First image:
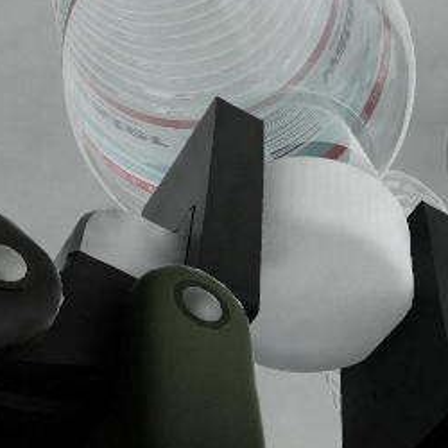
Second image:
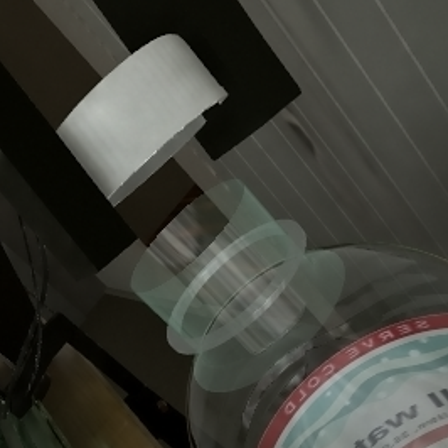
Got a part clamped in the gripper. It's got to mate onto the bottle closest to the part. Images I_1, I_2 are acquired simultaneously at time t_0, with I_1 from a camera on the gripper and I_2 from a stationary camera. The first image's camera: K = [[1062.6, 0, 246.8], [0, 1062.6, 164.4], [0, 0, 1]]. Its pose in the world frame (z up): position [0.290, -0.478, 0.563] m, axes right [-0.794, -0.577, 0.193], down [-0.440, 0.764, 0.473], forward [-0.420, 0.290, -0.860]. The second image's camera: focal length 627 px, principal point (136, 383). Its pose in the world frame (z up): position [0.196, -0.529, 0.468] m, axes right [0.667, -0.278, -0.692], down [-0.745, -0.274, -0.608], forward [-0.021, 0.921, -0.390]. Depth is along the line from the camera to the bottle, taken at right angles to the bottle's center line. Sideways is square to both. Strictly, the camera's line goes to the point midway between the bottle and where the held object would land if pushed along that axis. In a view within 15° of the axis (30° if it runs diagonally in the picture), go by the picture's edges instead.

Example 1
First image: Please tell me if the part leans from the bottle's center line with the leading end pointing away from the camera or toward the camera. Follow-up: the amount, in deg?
Toward, 1°
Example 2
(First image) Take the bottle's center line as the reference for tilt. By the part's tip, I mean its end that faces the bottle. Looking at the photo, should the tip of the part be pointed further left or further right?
It should be pointed further left.
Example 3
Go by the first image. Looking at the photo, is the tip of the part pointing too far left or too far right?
It's pointing too far right.
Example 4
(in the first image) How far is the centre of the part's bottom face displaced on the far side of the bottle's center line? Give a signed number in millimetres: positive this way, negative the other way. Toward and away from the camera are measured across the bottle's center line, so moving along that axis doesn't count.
-4
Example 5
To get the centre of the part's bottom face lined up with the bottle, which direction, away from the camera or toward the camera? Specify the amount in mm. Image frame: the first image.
Away, 4 mm
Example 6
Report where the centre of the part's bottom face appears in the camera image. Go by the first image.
(303, 242)
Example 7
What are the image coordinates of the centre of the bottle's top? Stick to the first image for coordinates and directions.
(287, 178)
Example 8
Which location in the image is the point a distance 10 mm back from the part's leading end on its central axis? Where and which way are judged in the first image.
(303, 294)
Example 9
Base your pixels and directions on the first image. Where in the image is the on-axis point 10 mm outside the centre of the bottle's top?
(303, 212)
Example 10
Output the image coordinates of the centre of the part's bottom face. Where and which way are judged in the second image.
(156, 162)
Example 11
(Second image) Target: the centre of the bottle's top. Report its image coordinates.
(228, 282)
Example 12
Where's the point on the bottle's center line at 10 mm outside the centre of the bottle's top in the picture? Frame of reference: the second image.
(189, 240)
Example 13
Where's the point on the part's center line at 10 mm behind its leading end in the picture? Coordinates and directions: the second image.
(112, 108)
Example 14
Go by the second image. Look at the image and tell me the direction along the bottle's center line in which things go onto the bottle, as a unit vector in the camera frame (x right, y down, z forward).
[0.69, 0.61, 0.39]
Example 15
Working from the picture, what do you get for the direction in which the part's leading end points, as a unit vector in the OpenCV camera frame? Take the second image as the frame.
[0.65, 0.74, 0.16]
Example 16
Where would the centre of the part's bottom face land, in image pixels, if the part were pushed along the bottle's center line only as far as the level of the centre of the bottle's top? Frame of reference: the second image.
(247, 263)
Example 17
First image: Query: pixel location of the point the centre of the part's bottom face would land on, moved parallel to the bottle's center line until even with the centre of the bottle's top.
(267, 162)
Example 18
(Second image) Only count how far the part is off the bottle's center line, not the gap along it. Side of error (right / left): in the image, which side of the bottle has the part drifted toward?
Right
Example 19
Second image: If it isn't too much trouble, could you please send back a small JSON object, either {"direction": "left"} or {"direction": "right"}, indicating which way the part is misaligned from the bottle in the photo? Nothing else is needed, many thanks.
{"direction": "right"}
